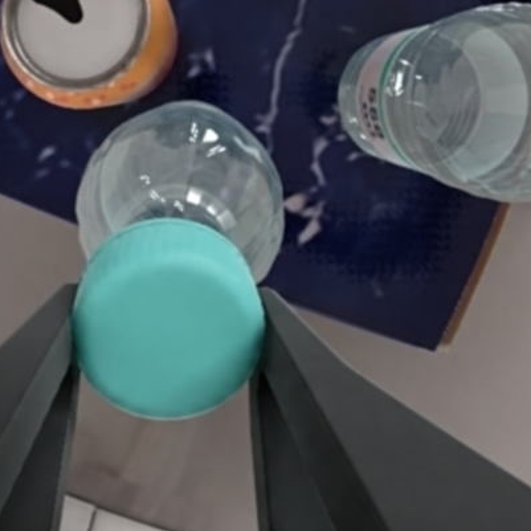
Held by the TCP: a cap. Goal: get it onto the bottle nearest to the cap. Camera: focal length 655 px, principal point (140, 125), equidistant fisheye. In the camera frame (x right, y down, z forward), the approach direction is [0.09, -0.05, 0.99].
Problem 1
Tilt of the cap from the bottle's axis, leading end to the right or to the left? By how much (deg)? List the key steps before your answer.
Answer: Leading end at (166, 302)
10 mm back along its center line: (167, 325)
If it were straight, that would be at (163, 322)
The difference has a component of 4.3 px to the right
At about 6.17 px/mm, that's 4.3 / 6.17 = 0.7 mm
Its back end leans asin(0.7 / 10) = 4° that way, so its leading end points to the left
Answer: 4 deg left

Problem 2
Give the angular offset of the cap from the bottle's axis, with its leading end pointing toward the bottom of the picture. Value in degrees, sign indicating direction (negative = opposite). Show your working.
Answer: Leading end at (166, 302)
10 mm back along its center line: (167, 325)
If it were straight, that would be at (163, 322)
The difference has a component of 3.7 px toward the bottom of the picture
At about 5.7 px/mm, that's 3.7 / 5.7 = 0.6 mm
Its back end leans asin(0.6 / 10) = 3° that way, so its leading end points toward the top of the picture
Answer: -3

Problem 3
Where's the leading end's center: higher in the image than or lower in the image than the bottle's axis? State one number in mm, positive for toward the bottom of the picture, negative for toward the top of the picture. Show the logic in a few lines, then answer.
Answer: Leading end at (166, 302), bottle at (173, 252)
Gap along the axis ≈ 36.3 mm
Pushed straight on, it lands at (174, 253)
Its miss has a component of 0.2 px toward the bottom of the picture
Scale that way ≈ 4.19 px/mm
Offset = 0.2 / 4.19 = 0.0 mm
Answer: 0.0
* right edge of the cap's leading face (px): (254, 301)
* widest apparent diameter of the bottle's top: 139 px
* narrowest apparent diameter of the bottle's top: 132 px
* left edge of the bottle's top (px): (104, 251)
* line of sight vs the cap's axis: 22 deg
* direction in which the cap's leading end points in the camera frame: [0.02, -0.12, 0.99]
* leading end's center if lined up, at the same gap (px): (165, 302)
